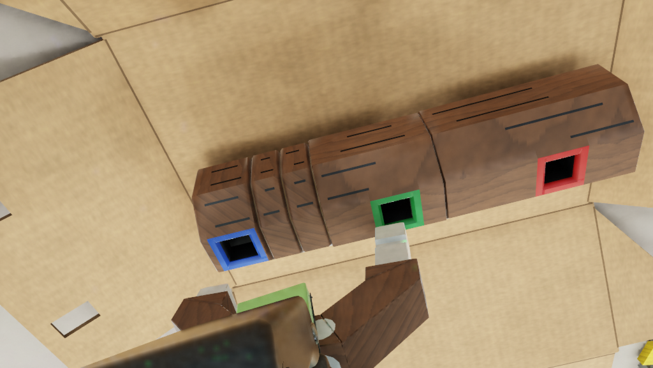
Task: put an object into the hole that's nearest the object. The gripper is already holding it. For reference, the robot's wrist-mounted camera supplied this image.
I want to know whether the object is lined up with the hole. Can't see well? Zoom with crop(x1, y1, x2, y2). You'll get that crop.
crop(270, 168, 470, 368)
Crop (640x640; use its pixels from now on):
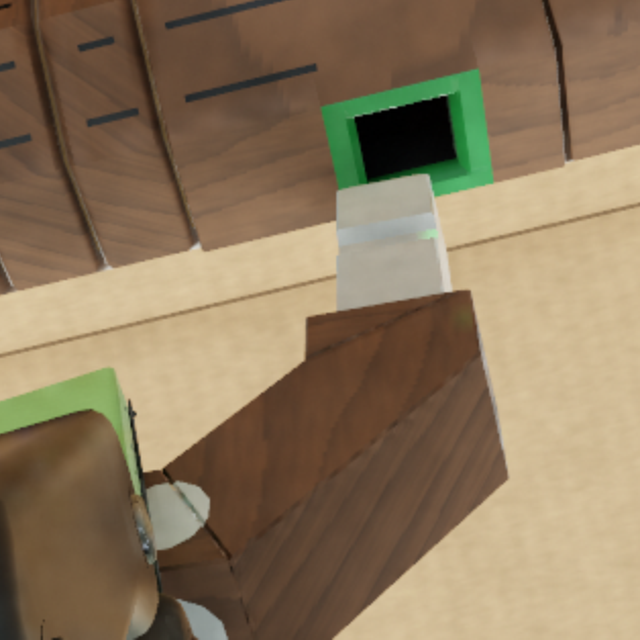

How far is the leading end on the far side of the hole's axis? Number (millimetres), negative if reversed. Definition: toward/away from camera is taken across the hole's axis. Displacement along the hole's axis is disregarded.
2
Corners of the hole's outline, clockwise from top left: (350, 120), (455, 94), (466, 171), (365, 196)

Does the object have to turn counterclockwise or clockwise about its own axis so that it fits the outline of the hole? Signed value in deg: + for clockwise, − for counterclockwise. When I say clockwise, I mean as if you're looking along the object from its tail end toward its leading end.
2

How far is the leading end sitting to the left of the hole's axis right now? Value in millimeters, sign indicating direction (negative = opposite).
5
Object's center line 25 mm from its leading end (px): (398, 316)
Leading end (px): (390, 209)

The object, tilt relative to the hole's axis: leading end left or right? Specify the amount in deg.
Right, 6°

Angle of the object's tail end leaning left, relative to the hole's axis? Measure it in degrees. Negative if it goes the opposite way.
6

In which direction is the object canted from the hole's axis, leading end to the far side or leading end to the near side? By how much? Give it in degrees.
Far side, 17°
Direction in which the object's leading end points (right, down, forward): [0.10, -0.39, 0.91]
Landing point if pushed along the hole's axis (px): (377, 167)
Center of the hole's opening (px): (409, 146)
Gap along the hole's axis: 8 mm
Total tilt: 18°
